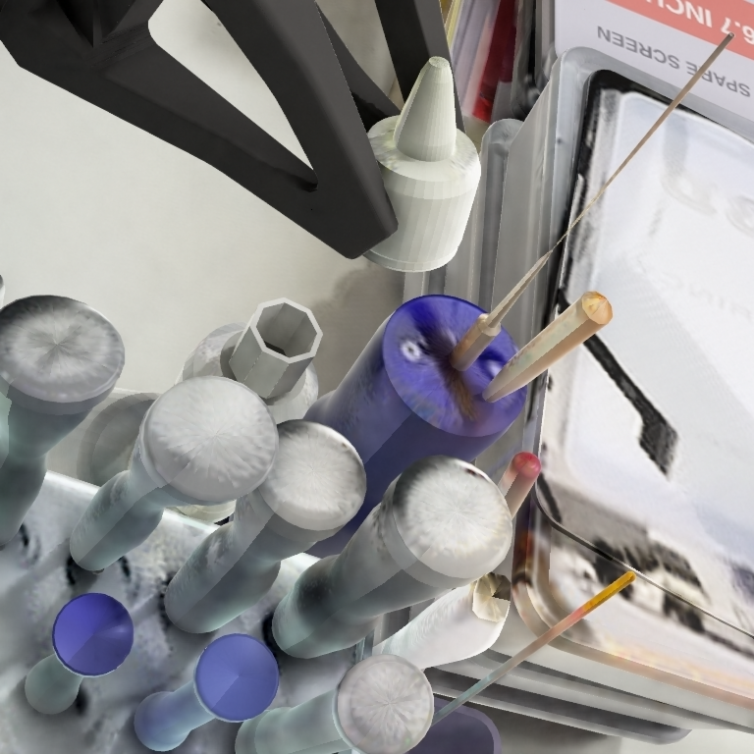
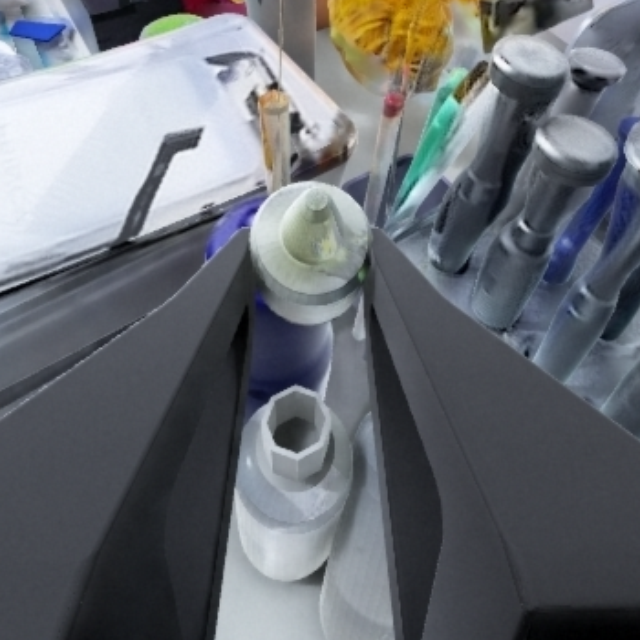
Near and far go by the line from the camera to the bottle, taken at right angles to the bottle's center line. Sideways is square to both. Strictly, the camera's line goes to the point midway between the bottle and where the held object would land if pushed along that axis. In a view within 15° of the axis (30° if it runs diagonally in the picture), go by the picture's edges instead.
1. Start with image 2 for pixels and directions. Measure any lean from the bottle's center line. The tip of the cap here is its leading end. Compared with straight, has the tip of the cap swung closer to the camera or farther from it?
farther

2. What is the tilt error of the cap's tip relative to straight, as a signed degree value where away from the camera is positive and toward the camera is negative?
+16°

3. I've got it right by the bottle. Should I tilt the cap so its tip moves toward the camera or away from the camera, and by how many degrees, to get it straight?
Tip toward the camera, 16°

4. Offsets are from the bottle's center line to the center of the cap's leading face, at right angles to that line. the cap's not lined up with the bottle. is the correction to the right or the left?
to the left

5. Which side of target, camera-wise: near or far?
Far.

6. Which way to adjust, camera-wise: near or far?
Near.

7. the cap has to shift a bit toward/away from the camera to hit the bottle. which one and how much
toward, 10.3 mm
